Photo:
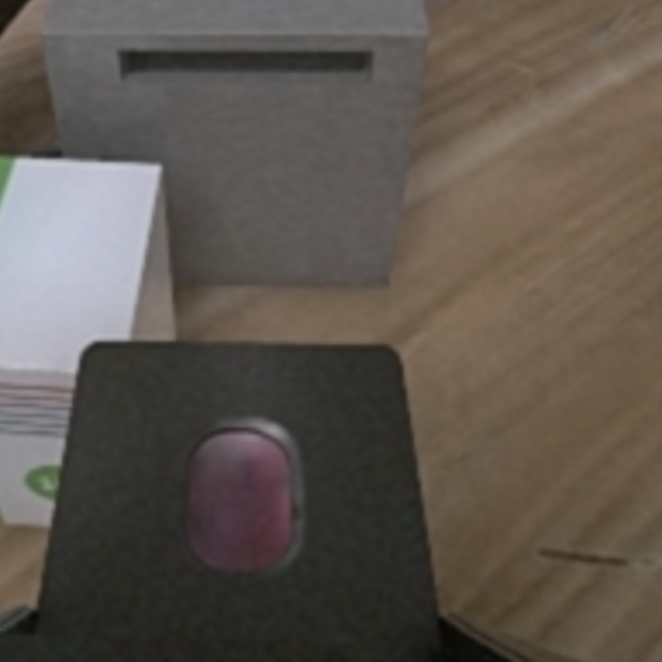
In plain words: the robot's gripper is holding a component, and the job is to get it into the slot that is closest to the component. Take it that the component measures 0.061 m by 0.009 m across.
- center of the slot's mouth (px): (246, 67)
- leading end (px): (240, 355)
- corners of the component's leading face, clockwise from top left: (86, 338), (395, 343), (390, 371), (90, 367)
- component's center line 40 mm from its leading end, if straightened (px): (237, 575)
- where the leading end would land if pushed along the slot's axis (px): (244, 95)

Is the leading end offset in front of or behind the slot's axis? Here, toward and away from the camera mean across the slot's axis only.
behind

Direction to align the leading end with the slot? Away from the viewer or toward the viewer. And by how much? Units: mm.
toward, 9.4 mm

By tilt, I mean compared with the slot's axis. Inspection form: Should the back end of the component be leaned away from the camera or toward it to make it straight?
The back end should be leaned 3° away from the camera.

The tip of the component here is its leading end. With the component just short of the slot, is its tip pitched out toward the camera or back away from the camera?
Back away from the camera
